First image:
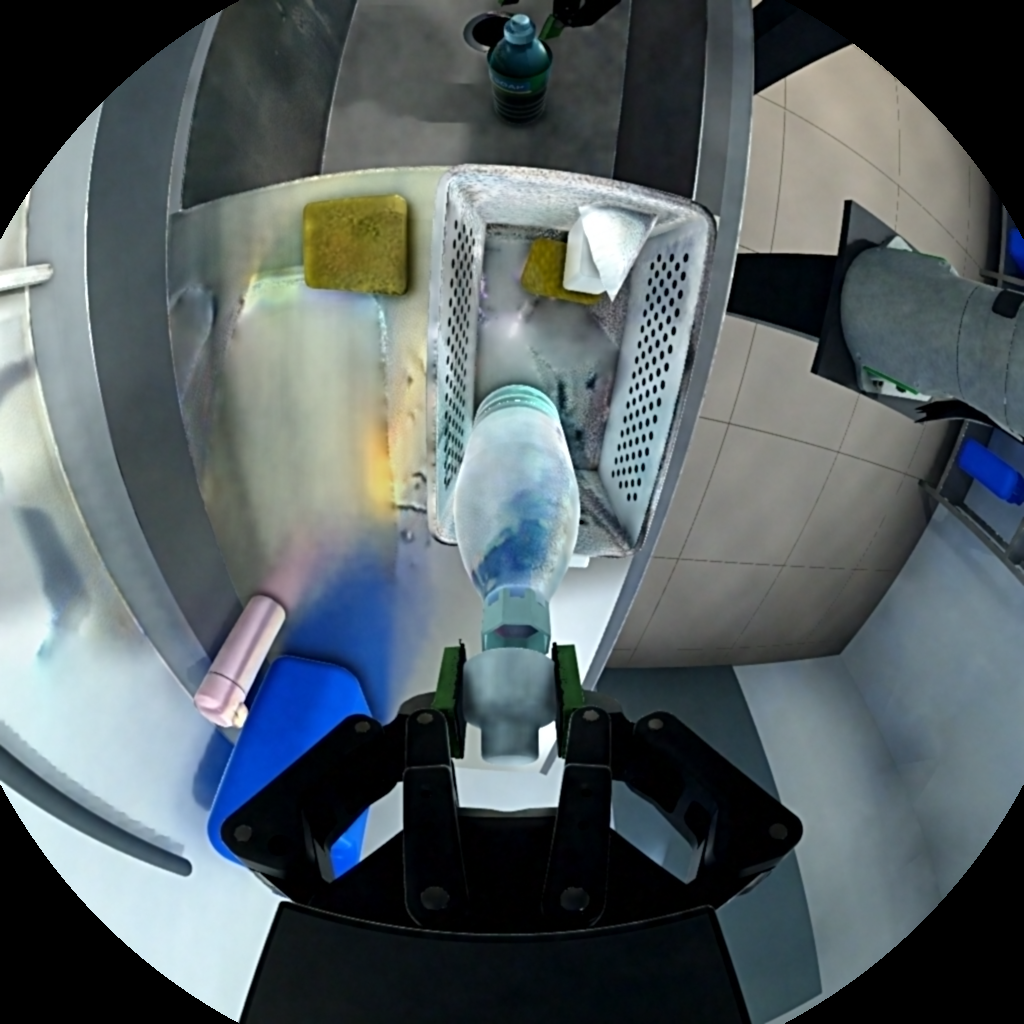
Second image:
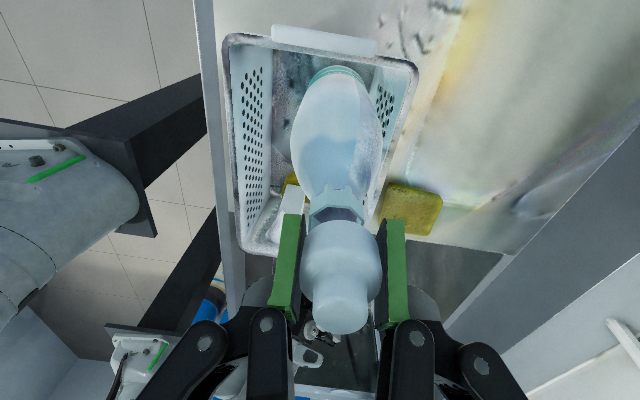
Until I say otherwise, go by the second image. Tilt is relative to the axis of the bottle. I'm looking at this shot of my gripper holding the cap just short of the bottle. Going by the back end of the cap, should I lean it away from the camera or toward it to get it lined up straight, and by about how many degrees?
Away from the camera, 8°
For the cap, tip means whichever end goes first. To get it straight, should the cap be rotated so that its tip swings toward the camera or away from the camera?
Toward the camera
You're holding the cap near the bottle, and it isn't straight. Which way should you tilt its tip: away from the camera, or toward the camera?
toward
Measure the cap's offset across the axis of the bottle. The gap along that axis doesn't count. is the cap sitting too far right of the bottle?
yes
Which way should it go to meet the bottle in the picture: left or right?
Left
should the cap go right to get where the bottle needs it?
no
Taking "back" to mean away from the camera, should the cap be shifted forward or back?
forward
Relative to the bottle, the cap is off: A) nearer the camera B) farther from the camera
B
